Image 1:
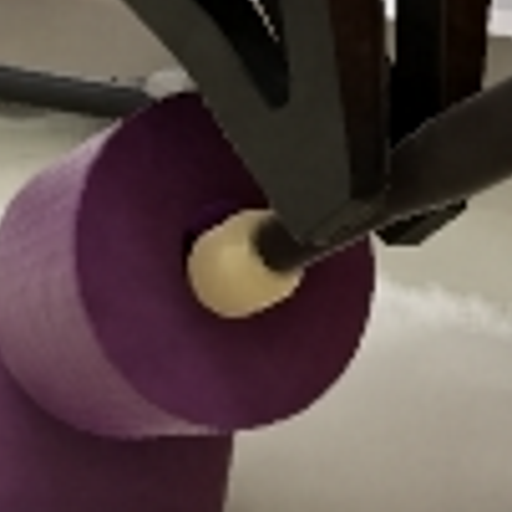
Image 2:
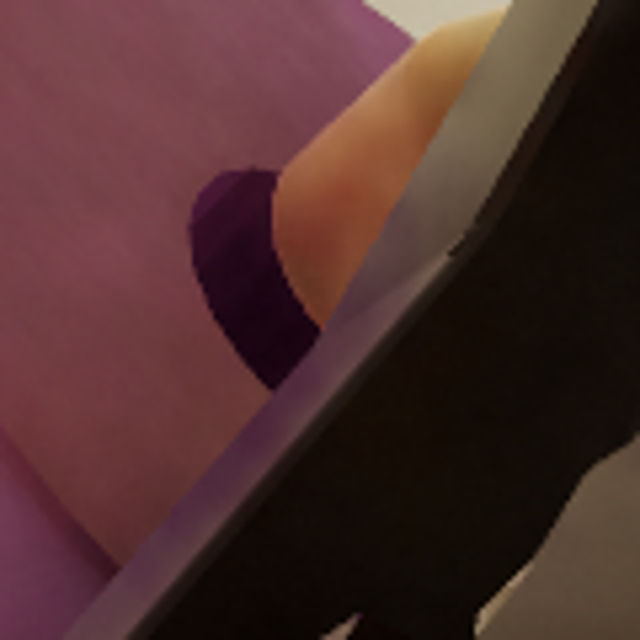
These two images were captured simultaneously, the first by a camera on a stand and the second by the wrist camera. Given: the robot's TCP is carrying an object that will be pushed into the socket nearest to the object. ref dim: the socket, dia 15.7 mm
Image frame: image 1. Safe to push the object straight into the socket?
No. Tilt the object's rear end 5.4° down in the image and 3.6° towards the camera, pivoting on its leading end. Shift the object 2.2 mm up in the image and 2.3 mm away from the camera. Then slide it straight in.
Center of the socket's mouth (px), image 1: (232, 256)
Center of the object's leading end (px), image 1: (224, 274)
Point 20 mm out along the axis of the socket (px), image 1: (300, 234)
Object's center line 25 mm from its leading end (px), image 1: (314, 228)
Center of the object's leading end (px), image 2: (371, 283)
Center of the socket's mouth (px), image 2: (334, 314)
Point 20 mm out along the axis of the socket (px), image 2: (636, 26)
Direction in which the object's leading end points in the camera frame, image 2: [-0.63, 0.61, 0.49]
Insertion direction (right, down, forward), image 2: [-0.65, 0.65, 0.39]
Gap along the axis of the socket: 0.5 mm
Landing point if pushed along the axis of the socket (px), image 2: (363, 290)
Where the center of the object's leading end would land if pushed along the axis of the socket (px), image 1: (222, 275)
